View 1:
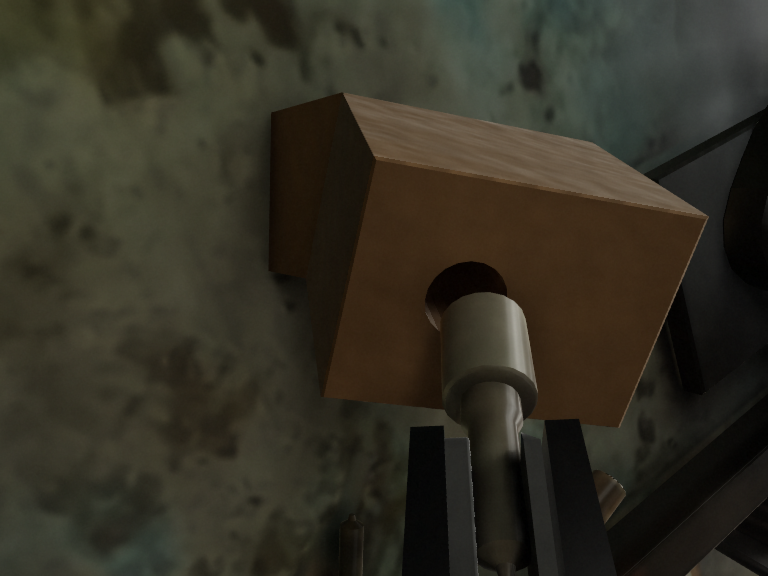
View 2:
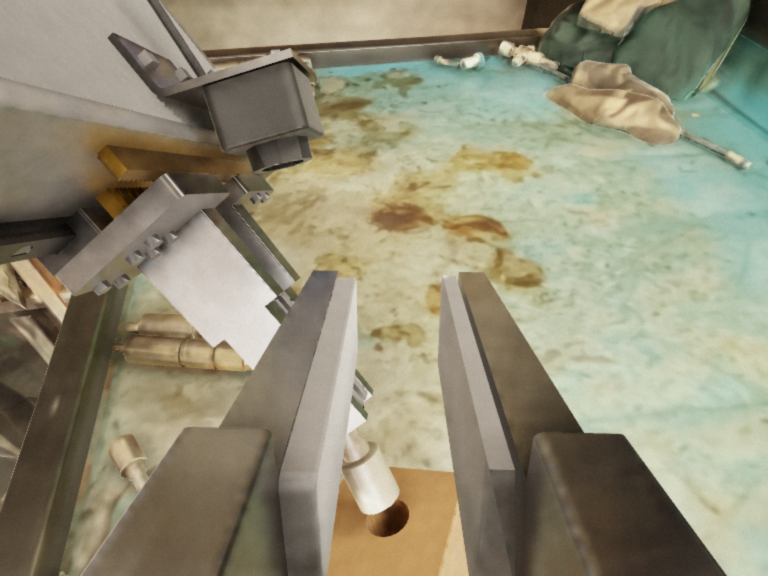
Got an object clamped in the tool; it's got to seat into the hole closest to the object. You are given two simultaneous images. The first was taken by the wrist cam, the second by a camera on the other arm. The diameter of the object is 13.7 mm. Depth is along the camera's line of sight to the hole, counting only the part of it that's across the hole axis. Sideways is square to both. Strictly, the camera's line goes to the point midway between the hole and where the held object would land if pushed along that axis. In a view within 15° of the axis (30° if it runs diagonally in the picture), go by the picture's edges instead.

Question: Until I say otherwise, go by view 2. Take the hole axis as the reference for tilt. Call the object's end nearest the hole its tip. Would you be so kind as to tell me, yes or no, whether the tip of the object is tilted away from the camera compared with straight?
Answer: No

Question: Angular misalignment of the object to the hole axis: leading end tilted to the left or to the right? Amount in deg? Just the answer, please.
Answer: Right, 7°

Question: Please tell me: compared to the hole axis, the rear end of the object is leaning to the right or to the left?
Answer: Left
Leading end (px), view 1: (482, 323)
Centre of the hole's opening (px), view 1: (466, 300)
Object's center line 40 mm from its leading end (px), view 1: (503, 541)
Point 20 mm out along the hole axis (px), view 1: (499, 360)
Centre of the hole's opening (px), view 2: (387, 517)
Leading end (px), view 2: (380, 499)
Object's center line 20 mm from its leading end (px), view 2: (353, 446)
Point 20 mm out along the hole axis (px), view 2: (371, 471)
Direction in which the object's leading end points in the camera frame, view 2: [0.41, 0.90, 0.16]
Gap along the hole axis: 8.6 mm
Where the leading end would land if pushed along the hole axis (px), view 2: (387, 518)
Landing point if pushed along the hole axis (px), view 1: (469, 300)
